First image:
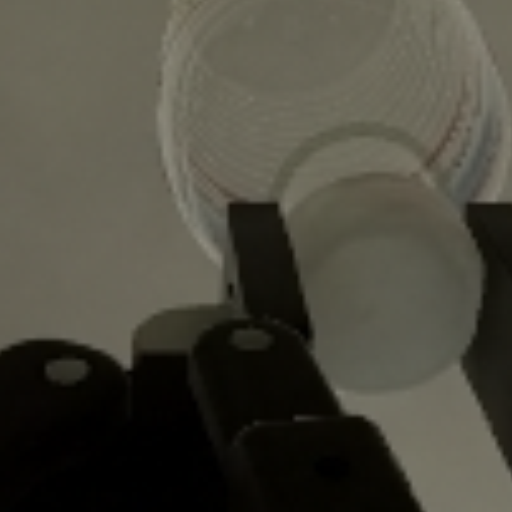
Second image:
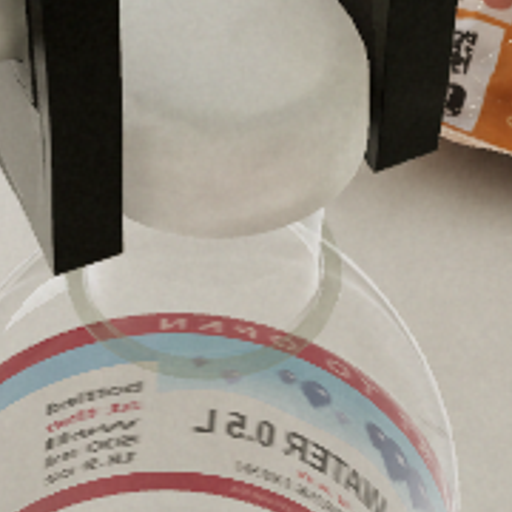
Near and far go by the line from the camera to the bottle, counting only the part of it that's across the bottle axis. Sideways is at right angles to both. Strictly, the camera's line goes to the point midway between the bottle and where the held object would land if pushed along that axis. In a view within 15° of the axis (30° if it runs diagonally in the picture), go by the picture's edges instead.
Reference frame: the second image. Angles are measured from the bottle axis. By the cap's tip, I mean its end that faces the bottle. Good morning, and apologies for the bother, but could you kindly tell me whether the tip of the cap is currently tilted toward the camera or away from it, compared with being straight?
Toward
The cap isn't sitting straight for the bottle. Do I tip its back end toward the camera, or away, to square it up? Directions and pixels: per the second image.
Toward
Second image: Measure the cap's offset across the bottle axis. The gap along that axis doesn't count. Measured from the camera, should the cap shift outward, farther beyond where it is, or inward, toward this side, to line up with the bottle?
Inward
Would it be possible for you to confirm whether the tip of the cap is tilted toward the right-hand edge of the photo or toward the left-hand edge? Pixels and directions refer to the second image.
It is tilted toward the right-hand edge.
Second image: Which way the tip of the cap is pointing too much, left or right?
It points too much to the right.
